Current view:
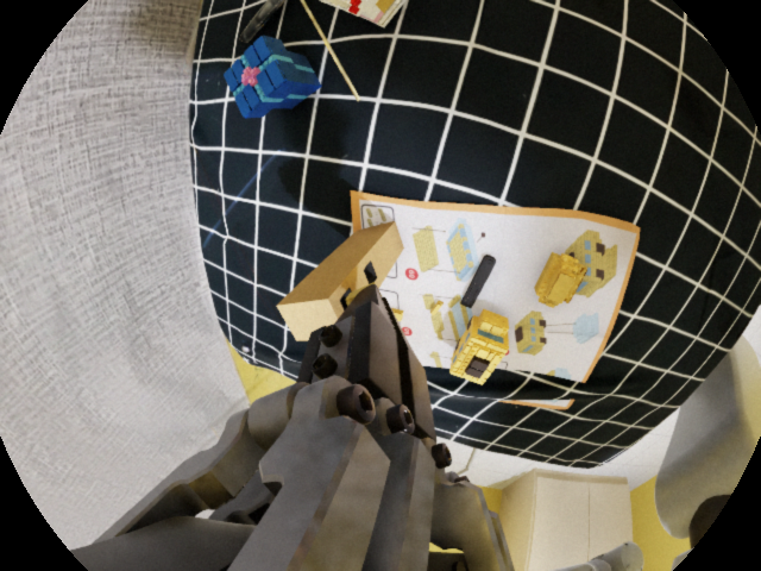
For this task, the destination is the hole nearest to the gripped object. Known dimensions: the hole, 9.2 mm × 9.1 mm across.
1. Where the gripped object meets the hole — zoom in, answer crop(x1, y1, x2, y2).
crop(310, 240, 430, 360)
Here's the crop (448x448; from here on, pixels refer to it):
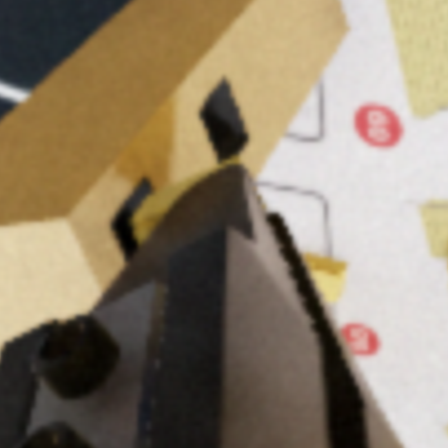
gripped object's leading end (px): [155, 240]
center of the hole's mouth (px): [144, 234]
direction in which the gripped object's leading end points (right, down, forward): [-0.85, 0.36, 0.37]
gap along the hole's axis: 3.2 mm
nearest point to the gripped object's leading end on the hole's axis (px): [169, 232]
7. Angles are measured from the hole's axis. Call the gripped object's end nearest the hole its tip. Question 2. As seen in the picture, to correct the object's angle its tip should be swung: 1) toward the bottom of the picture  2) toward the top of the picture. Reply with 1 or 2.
2
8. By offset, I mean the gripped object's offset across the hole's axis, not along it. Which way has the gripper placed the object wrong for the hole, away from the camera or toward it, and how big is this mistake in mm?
Toward the camera, 3.1 mm.
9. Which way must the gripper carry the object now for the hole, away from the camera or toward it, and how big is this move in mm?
Away from the camera, 3.1 mm.
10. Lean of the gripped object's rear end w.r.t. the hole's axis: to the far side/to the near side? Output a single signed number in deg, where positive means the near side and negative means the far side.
-3
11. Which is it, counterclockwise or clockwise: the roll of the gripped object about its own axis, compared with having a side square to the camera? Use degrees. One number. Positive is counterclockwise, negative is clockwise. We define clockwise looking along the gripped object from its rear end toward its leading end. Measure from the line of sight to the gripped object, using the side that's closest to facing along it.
19
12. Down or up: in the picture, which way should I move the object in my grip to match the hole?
up
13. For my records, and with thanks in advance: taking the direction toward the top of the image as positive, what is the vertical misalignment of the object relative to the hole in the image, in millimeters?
-0.8 mm
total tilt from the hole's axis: 14°
